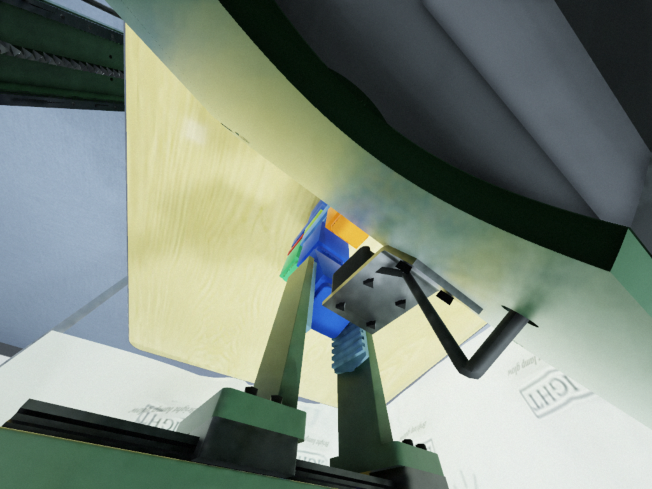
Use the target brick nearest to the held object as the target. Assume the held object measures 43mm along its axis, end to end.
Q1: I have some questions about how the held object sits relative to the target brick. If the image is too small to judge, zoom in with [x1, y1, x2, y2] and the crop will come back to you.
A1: [230, 170, 390, 330]
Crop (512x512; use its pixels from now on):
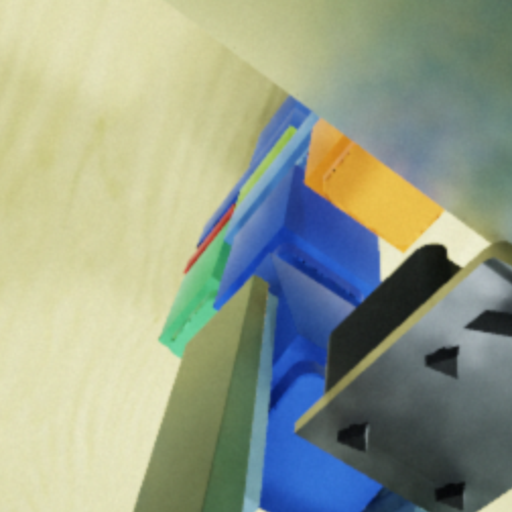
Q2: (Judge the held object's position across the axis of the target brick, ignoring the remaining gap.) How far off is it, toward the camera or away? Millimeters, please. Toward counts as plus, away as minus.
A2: +4 mm
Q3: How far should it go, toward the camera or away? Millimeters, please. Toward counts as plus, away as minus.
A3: -4 mm
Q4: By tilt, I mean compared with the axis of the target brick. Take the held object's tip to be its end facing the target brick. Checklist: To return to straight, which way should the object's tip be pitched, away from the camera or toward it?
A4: The tip should be pitched 11° toward the camera.
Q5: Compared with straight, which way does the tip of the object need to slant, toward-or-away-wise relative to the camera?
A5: Toward the camera
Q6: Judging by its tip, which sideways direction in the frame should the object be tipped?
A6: Right
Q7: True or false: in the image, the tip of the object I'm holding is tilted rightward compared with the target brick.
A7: False
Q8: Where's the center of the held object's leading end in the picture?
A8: x=284, y=341
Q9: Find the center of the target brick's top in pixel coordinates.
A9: x=294, y=311
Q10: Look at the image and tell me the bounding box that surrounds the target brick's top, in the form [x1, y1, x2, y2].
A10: [221, 246, 369, 370]
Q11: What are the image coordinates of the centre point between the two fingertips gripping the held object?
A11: x=306, y=366
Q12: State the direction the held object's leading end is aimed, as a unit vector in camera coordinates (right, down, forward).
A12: [-0.18, -0.34, 0.92]
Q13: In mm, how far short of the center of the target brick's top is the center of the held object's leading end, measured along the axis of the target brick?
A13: 17 mm
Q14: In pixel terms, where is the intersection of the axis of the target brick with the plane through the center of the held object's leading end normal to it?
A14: x=288, y=355
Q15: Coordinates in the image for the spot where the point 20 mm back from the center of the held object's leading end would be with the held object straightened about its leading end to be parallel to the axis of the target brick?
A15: x=275, y=402
